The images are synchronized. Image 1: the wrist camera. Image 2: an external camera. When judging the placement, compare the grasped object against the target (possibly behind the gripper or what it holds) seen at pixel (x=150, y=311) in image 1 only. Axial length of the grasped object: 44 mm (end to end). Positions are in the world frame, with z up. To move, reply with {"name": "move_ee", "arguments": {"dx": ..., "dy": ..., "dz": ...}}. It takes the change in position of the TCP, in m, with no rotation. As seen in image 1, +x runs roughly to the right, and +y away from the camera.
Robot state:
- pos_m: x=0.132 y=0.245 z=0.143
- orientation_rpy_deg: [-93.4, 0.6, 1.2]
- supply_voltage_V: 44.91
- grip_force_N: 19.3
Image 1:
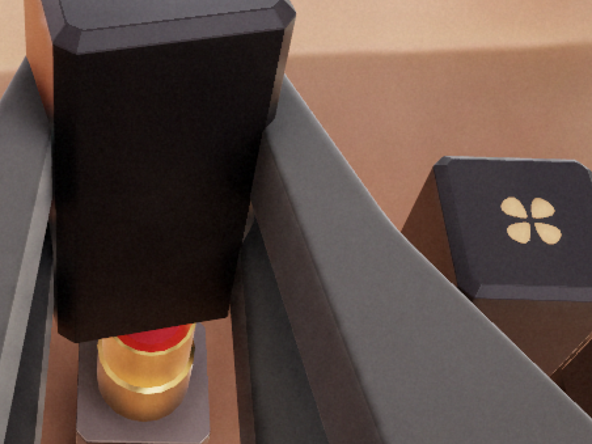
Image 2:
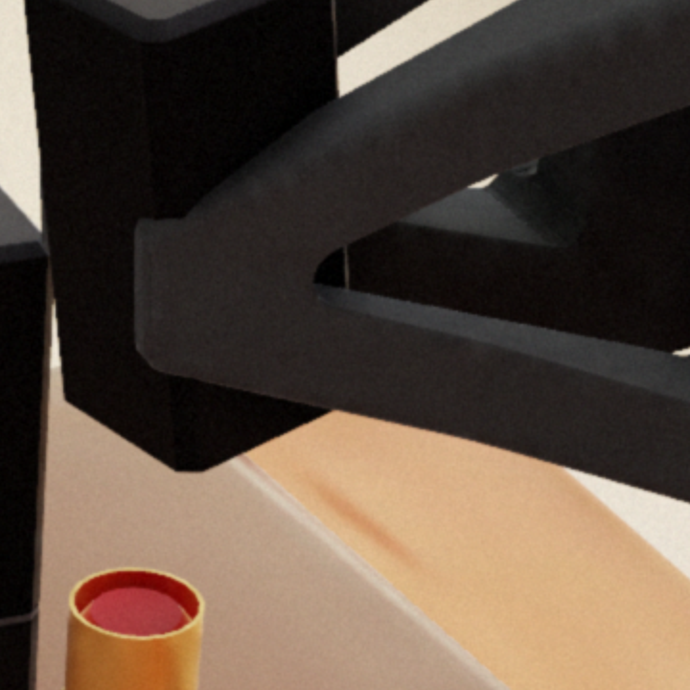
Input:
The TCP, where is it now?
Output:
x=0.132 y=0.245 z=0.143
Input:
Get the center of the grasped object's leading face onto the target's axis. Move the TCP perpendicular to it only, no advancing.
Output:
{"name": "move_ee", "arguments": {"dx": 0.003, "dy": 0.004, "dz": 0.000}}
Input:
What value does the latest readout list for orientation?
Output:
[-93.4, 0.6, 1.2]
